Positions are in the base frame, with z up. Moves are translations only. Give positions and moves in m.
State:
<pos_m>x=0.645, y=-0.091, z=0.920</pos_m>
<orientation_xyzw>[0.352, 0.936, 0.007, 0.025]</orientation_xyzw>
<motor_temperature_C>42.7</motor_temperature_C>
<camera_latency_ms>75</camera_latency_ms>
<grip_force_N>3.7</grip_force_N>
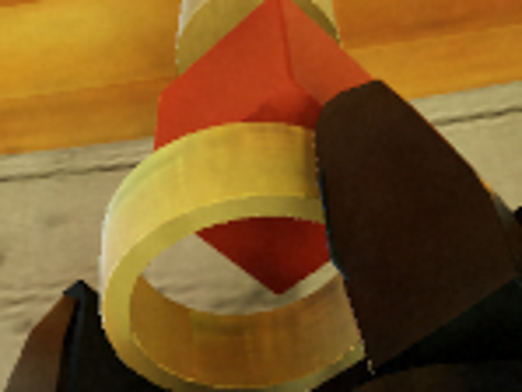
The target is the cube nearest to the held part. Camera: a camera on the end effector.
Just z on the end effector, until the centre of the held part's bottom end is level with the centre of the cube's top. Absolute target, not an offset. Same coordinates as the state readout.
x=0.645, y=-0.091, z=0.914
